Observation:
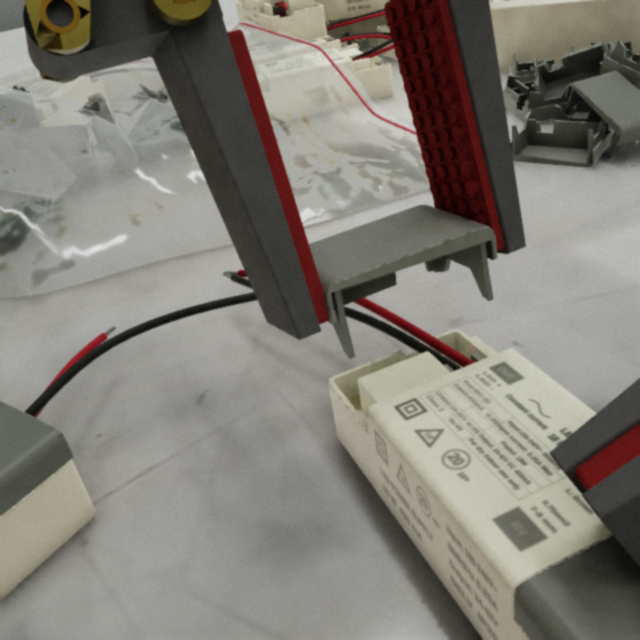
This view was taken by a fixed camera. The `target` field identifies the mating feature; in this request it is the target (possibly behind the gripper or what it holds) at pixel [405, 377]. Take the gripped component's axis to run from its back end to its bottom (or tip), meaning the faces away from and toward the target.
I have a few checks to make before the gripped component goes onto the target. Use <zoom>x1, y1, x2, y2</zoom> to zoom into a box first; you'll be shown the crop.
<zoom>290, 190, 570, 470</zoom>
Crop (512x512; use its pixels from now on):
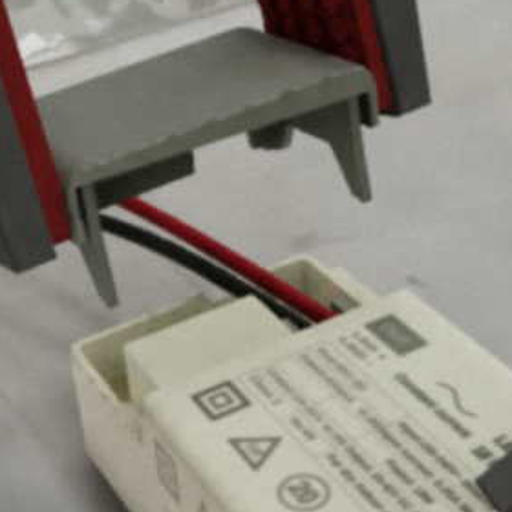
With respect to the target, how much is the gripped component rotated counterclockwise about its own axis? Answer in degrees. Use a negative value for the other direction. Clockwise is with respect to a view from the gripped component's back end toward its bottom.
2
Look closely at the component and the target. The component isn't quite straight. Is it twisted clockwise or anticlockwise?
anticlockwise
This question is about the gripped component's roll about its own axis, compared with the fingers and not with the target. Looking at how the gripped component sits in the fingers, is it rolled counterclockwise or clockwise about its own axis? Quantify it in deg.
Counterclockwise, 1°
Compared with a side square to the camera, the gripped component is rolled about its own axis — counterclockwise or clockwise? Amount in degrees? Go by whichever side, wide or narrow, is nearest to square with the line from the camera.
Counterclockwise, 26°
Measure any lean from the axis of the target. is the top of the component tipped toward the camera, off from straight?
no
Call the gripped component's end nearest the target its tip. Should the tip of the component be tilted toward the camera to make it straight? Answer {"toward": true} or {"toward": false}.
{"toward": false}
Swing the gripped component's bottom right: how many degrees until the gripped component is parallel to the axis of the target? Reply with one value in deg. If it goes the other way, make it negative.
-3
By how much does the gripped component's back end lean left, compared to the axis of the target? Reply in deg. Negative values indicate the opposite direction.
3
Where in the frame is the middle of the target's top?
[211, 342]
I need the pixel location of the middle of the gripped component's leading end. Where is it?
[197, 222]
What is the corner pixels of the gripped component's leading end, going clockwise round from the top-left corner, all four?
[31, 244], [270, 151], [372, 200], [109, 309]
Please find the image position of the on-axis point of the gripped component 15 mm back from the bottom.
[178, 109]
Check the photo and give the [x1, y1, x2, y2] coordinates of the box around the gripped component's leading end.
[31, 151, 372, 309]
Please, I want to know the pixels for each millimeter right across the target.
7.8
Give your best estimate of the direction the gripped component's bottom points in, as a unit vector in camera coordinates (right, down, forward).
[0.20, 0.88, 0.43]
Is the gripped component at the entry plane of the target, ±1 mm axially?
No
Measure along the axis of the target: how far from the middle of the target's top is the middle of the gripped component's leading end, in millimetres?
18.2 mm
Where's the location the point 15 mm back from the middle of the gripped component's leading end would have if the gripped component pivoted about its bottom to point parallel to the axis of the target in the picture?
[186, 114]
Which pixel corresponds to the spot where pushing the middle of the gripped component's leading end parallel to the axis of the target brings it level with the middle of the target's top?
[210, 340]
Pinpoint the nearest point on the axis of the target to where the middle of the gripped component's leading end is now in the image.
[198, 224]
